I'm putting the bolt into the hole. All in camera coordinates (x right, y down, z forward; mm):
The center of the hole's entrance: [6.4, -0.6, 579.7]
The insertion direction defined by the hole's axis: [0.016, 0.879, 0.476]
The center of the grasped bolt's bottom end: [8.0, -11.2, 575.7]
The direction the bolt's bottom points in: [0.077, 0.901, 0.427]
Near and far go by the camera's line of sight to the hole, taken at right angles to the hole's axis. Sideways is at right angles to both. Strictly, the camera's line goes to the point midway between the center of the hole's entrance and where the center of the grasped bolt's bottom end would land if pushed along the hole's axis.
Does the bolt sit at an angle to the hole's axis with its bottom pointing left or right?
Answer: right
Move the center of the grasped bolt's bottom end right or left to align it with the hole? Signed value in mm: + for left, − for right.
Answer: 2
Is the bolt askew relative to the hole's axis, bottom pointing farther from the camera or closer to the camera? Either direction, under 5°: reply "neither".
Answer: neither
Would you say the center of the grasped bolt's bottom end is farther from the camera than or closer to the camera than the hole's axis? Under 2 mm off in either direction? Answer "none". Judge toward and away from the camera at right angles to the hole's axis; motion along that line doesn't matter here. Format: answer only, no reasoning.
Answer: none
